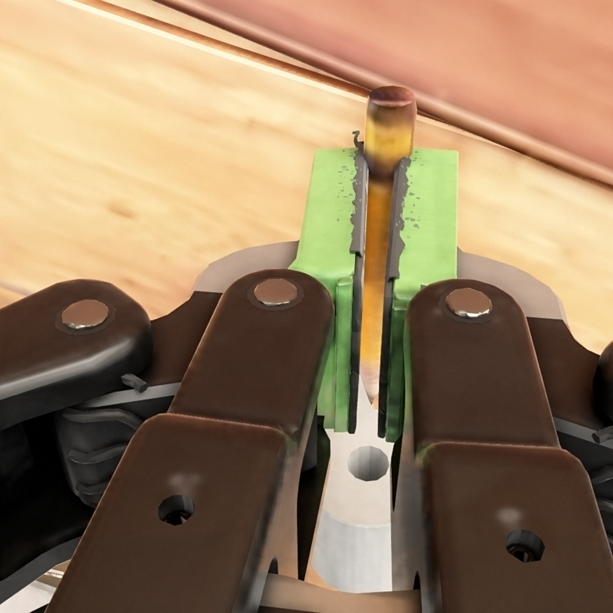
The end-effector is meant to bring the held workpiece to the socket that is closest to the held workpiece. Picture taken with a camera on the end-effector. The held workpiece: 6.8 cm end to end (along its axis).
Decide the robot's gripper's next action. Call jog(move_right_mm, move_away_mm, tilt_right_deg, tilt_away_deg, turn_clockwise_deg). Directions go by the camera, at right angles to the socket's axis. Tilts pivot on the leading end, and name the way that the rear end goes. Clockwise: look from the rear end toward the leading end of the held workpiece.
jog(-0.2, -7.4, -1, -1, 0)
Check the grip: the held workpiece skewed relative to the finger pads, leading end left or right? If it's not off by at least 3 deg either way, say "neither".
neither
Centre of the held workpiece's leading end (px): x=371, y=405
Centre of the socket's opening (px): x=368, y=463
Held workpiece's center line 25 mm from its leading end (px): x=376, y=316
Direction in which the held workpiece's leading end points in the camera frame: [0.02, 0.73, 0.69]
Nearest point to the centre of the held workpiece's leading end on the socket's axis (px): x=369, y=435
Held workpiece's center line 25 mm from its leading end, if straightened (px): x=374, y=318
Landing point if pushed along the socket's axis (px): x=370, y=433
